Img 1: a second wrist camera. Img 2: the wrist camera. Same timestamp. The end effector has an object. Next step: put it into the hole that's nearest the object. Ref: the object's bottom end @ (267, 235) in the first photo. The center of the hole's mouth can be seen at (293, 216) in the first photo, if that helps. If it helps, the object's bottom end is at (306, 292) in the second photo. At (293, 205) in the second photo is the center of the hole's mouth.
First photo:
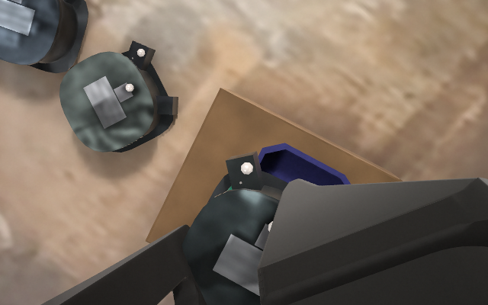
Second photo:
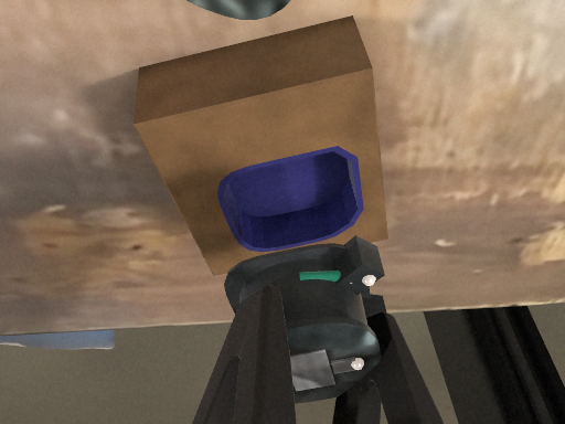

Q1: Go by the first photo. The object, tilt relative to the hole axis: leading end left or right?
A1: right

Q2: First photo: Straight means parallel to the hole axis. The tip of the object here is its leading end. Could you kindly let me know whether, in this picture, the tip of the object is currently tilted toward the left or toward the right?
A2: The tip is tilted toward the right.

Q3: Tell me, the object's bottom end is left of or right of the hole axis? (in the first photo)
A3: left

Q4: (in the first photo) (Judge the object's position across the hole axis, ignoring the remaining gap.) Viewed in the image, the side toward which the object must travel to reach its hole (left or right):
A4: Right

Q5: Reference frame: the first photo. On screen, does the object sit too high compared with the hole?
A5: Yes

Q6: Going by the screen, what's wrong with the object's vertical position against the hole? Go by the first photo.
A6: It's high
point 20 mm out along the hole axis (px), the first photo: (293, 232)
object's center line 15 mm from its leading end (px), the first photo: (260, 254)
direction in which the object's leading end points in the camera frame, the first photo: [0.15, -0.11, 0.98]
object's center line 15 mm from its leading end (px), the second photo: (313, 344)
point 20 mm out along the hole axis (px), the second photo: (302, 258)
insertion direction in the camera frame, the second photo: [-0.11, -0.74, 0.66]
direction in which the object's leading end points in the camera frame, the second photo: [-0.09, -0.72, 0.69]
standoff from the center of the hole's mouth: 37 mm
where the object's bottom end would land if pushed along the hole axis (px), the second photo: (289, 187)
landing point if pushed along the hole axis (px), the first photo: (272, 204)
